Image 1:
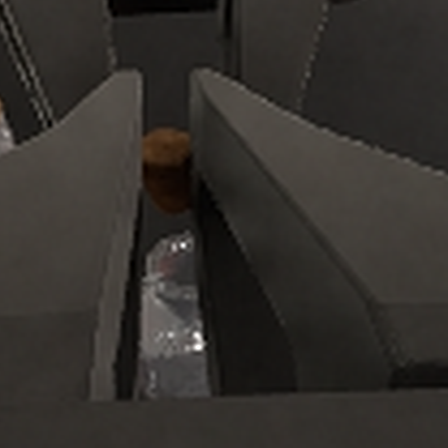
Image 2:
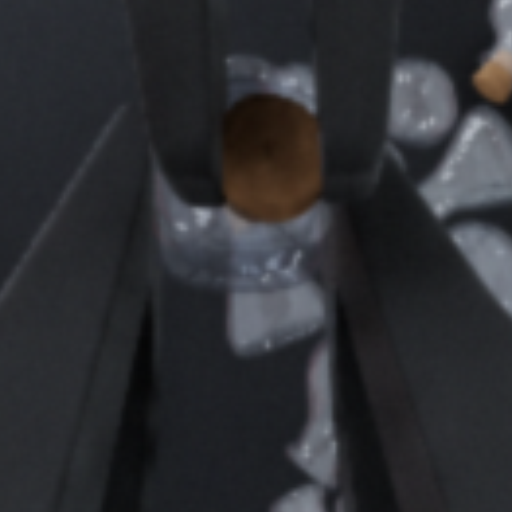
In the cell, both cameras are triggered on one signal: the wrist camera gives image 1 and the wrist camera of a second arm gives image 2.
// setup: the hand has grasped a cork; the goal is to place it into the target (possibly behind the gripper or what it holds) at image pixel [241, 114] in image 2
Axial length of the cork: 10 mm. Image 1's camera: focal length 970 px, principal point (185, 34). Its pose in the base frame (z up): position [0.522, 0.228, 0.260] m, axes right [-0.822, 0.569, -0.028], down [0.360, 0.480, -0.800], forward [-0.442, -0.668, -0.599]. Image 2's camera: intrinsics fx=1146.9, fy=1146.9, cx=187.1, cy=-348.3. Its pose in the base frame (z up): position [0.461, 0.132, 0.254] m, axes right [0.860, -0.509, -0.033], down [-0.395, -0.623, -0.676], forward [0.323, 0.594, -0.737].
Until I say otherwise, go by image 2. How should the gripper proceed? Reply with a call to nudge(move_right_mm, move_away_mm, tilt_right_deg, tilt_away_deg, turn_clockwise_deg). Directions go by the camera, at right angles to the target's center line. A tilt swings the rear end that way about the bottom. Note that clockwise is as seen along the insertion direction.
nudge(-1.2, 6.5, -7, 4, 0)
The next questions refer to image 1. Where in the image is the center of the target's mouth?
(186, 263)
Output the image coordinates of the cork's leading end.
(175, 204)
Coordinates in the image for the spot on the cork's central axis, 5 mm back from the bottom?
(169, 175)
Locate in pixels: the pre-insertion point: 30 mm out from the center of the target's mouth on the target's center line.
(178, 81)
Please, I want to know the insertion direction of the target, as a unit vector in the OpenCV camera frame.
[0.03, 0.80, 0.60]
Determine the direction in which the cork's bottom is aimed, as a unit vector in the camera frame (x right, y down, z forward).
[0.15, 0.83, 0.53]
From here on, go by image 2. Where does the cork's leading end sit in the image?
(255, 185)
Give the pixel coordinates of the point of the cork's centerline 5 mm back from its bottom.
(265, 167)
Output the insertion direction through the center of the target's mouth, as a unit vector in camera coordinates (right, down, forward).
[0.03, 0.68, 0.74]
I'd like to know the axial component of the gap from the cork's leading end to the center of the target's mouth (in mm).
4.0 mm
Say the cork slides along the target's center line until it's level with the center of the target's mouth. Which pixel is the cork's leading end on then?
(255, 203)
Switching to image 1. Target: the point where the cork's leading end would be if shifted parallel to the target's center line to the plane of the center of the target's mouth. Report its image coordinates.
(176, 225)
